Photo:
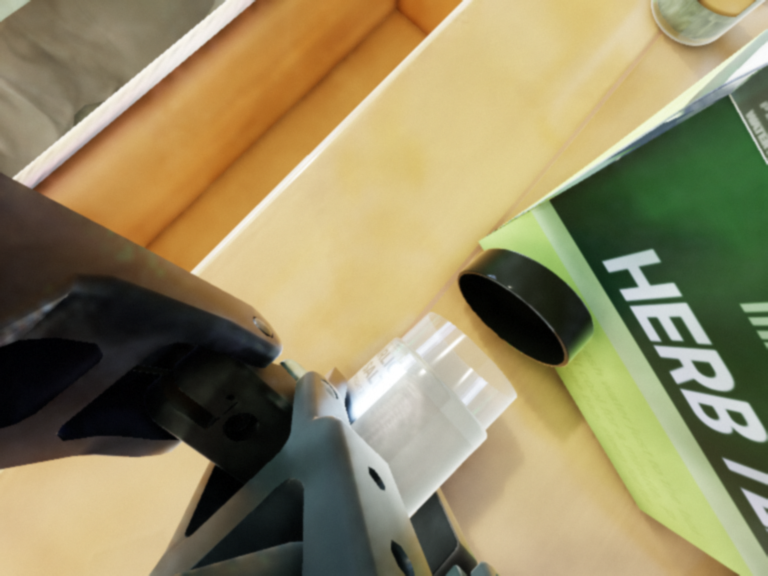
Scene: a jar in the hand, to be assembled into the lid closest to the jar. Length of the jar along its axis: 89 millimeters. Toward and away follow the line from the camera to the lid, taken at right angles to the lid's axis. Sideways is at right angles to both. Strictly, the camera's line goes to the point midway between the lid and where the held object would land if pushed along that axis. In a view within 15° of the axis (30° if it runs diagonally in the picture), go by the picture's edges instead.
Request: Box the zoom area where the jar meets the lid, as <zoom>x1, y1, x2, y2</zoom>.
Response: <zoom>350, 150, 680, 480</zoom>
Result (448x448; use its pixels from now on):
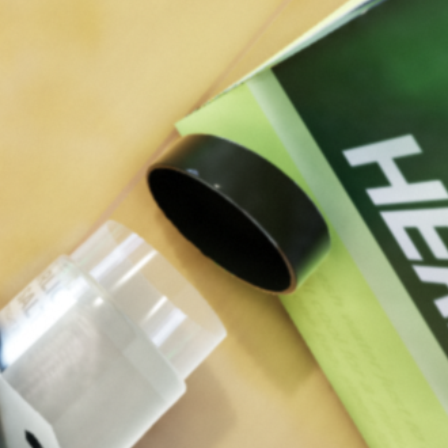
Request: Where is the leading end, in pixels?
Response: (160, 276)
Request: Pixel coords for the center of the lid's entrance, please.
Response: (210, 229)
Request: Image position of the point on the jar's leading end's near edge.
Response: (172, 264)
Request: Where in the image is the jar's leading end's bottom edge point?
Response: (222, 337)
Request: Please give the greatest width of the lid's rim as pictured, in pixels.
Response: 180
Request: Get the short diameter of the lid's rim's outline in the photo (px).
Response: 57
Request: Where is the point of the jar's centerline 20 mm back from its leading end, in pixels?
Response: (105, 330)
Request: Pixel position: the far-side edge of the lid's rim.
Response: (193, 245)
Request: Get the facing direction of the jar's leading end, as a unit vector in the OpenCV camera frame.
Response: [0.74, -0.66, 0.12]
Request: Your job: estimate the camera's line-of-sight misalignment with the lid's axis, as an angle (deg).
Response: 71
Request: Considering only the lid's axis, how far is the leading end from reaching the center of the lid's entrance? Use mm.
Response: 17.7 mm
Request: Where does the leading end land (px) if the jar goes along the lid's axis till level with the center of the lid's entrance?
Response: (207, 230)
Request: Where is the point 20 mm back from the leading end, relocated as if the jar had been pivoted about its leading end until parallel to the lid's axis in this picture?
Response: (105, 331)
